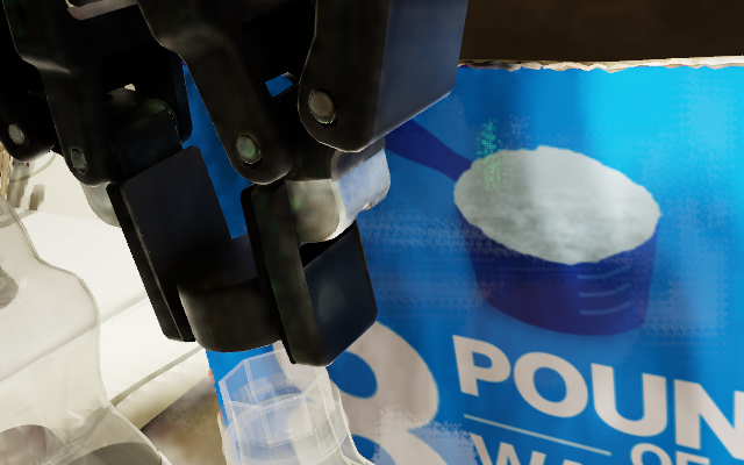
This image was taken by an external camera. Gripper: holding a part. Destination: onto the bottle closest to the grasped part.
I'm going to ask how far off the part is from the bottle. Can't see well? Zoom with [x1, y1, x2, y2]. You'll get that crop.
[110, 175, 400, 465]
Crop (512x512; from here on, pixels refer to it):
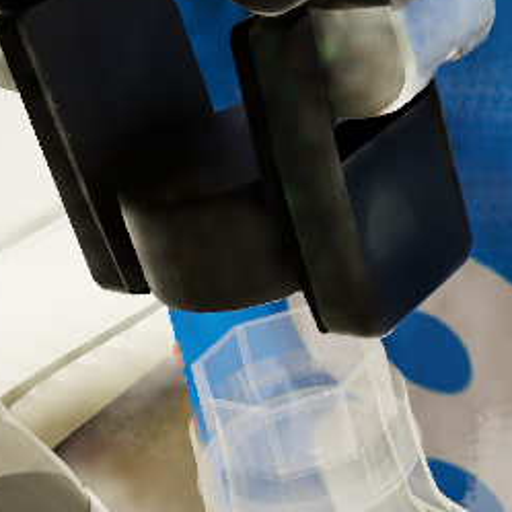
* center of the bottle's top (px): [286, 355]
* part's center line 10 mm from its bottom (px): [246, 168]
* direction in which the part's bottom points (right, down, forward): [0.27, 0.89, 0.36]
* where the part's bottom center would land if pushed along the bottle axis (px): [301, 367]

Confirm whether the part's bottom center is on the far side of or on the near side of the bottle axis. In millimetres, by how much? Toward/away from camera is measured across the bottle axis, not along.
near side, 3.6 mm

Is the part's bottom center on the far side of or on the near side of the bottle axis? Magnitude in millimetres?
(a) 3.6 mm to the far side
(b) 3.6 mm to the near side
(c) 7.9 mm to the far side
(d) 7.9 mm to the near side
b

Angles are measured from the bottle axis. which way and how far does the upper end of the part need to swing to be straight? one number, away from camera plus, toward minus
-2°

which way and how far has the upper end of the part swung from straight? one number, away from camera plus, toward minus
+2°

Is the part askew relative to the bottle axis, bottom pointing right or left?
right
